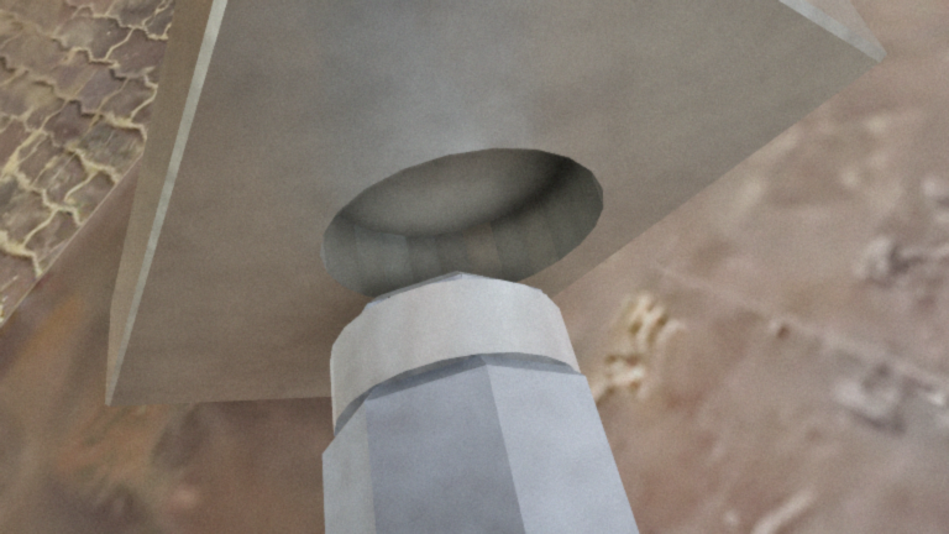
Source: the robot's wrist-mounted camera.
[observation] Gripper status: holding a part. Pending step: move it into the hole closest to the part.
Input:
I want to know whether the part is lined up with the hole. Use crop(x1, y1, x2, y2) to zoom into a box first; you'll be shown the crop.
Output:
crop(280, 10, 770, 500)
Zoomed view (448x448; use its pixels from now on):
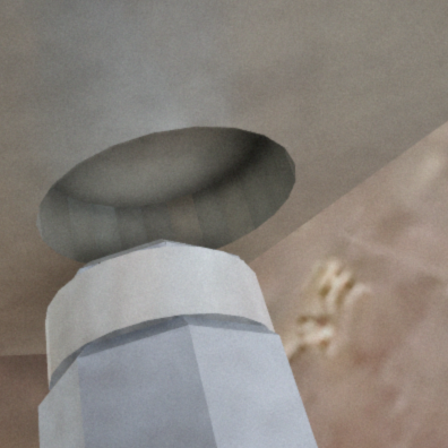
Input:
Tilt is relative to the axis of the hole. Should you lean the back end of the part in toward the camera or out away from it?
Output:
away
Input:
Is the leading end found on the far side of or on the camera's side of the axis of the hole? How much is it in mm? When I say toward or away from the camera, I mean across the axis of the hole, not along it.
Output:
11 mm to the far side
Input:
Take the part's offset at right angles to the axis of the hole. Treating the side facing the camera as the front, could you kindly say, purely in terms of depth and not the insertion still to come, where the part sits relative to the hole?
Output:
Behind it
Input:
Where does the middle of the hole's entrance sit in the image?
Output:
[169, 210]
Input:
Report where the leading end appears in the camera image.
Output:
[151, 292]
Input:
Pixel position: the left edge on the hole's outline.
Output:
[41, 238]
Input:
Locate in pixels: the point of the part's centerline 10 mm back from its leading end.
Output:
[164, 359]
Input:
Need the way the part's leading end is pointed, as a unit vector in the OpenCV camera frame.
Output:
[-0.19, -0.78, 0.60]
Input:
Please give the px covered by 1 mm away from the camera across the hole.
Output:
3.8
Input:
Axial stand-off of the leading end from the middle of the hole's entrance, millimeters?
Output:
6 mm
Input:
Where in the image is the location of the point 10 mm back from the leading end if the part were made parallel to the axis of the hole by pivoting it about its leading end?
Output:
[166, 363]
